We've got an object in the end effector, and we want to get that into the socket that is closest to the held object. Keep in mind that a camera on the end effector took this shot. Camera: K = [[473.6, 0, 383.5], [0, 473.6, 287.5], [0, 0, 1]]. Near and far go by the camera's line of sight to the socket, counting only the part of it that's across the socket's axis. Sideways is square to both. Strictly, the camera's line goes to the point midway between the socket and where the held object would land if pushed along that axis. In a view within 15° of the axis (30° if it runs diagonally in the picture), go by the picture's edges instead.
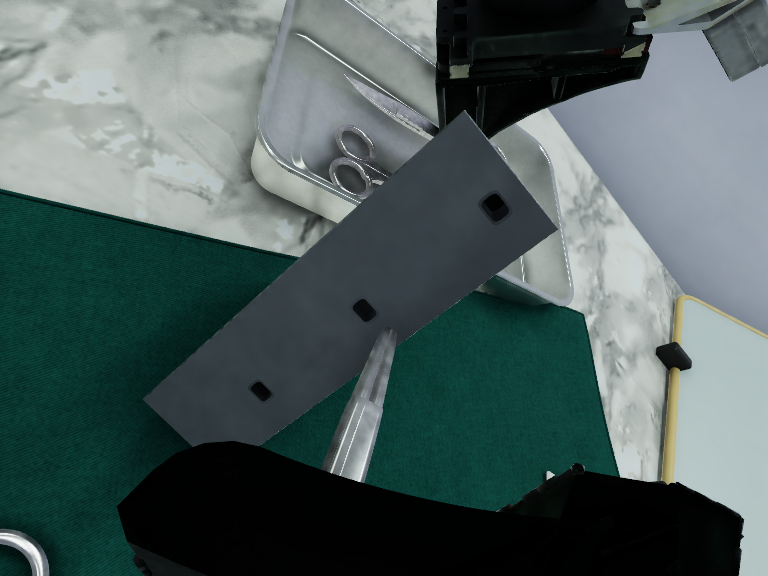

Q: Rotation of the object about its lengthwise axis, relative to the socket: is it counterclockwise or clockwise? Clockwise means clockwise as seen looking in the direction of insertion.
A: Counterclockwise
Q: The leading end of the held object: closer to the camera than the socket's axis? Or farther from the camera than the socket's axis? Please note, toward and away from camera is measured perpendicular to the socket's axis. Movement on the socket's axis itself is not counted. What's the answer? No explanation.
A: Closer
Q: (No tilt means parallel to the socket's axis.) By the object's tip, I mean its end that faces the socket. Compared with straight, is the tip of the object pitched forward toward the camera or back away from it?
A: The tip is pitched forward toward the camera.
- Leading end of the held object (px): (390, 329)
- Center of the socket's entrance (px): (364, 310)
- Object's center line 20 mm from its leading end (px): (364, 406)
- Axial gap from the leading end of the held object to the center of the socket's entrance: 15.7 mm
